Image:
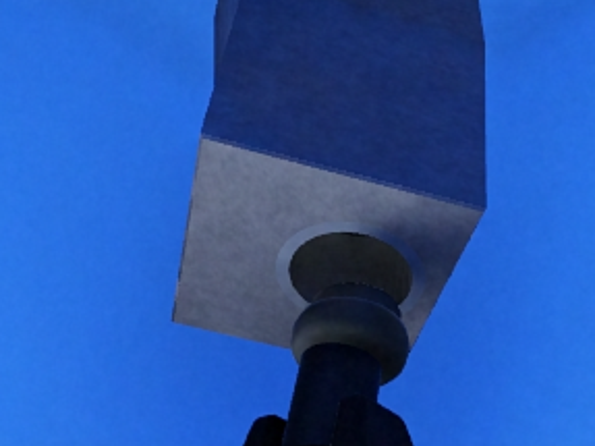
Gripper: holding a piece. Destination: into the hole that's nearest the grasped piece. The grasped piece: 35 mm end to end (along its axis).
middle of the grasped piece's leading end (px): (356, 307)
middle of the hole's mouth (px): (350, 276)
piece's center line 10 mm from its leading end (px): (349, 355)
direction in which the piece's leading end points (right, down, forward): [0.13, -0.80, 0.59]
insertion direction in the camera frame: [0.10, -0.80, 0.59]
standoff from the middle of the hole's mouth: 8.6 mm
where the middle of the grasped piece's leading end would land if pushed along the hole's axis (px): (360, 269)
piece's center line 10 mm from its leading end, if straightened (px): (351, 354)

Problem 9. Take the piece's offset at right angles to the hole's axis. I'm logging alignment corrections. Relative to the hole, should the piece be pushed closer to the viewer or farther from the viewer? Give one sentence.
It should be pushed farther from the viewer.

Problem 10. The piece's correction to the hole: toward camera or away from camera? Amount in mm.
Away from camera, 2.0 mm.

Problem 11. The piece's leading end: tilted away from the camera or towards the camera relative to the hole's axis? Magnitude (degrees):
0.5° towards

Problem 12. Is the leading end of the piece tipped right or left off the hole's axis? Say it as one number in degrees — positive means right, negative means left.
1.5
